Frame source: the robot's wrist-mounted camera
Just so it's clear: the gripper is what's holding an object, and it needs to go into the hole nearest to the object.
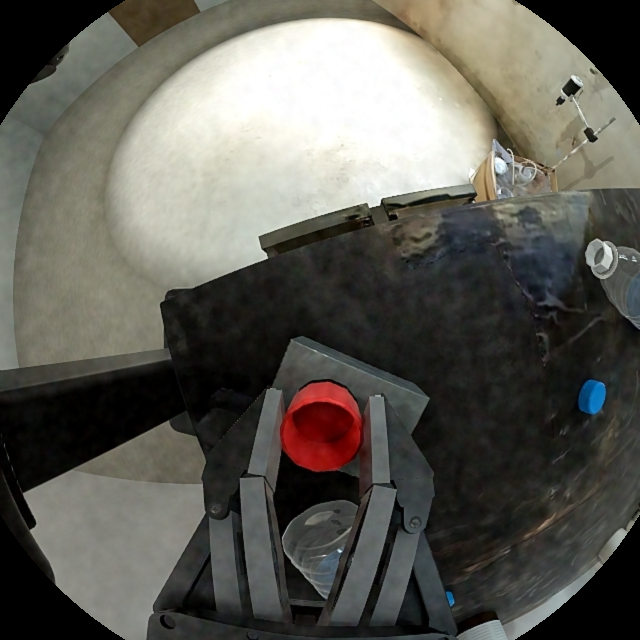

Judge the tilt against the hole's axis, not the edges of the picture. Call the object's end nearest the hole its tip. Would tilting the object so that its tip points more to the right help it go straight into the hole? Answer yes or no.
yes
